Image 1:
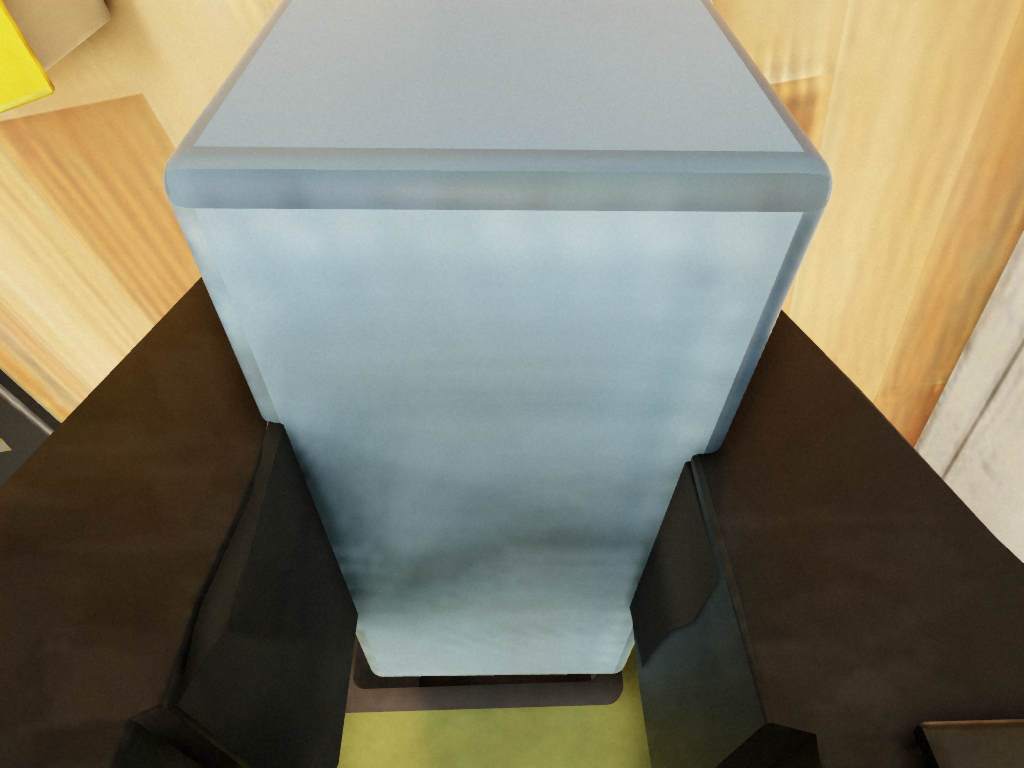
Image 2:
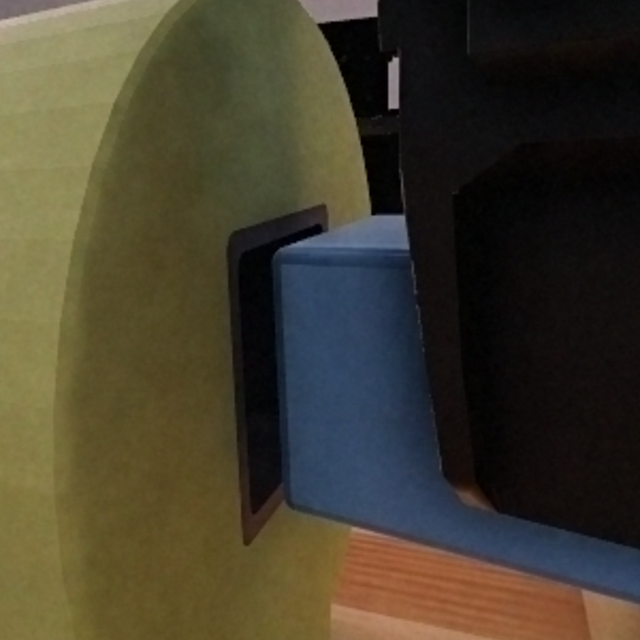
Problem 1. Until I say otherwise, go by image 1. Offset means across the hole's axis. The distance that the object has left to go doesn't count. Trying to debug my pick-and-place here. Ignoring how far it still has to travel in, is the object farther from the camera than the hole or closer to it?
Closer
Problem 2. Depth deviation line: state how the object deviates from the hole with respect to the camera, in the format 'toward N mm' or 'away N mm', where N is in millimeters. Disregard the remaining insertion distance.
toward 3 mm
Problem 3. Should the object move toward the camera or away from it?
away
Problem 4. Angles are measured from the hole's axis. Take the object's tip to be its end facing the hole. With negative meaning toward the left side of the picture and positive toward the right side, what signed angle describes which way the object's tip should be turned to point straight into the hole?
+6°
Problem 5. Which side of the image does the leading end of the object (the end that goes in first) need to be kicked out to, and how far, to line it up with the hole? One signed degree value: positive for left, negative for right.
-6°
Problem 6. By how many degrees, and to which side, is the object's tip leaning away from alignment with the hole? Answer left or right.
6 degrees, left
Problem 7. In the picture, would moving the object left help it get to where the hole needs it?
Yes
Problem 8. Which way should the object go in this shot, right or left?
It should go left.
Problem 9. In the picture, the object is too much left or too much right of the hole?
Too much right
